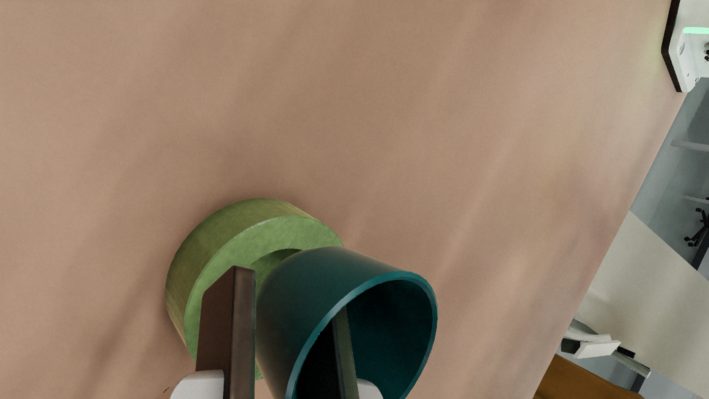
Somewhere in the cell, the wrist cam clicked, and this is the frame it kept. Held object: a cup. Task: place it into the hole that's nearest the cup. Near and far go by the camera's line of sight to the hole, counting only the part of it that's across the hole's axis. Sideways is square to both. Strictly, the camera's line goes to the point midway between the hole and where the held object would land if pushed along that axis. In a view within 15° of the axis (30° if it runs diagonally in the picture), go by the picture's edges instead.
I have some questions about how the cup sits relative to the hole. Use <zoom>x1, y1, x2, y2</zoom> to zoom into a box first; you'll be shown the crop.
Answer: <zoom>30, 39, 390, 399</zoom>
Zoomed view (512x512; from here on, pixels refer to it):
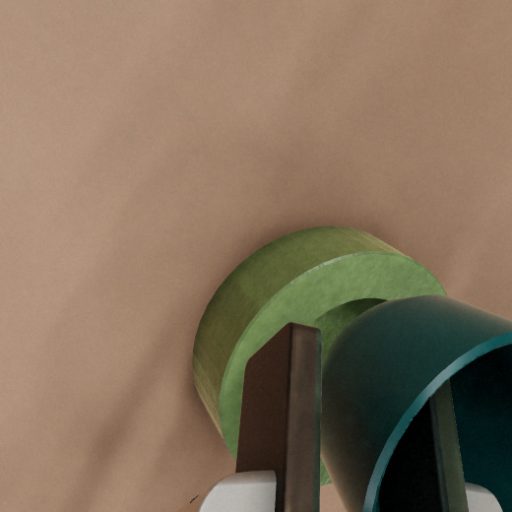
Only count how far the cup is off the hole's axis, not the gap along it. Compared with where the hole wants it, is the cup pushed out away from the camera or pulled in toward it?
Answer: Pulled in
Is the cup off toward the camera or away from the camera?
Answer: toward the camera
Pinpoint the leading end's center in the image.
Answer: (387, 369)
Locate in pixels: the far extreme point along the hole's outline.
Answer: (393, 410)
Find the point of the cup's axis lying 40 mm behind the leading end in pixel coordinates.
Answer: (475, 449)
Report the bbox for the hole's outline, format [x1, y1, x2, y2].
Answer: [274, 298, 420, 446]
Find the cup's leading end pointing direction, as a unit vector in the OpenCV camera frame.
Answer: [-0.62, -0.29, 0.73]
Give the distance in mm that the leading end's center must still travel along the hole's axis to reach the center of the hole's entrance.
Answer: 43 mm
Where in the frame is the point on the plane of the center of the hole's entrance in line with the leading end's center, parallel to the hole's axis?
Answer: (322, 310)
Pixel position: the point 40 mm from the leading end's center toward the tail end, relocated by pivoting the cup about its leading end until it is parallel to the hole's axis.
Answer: (475, 449)
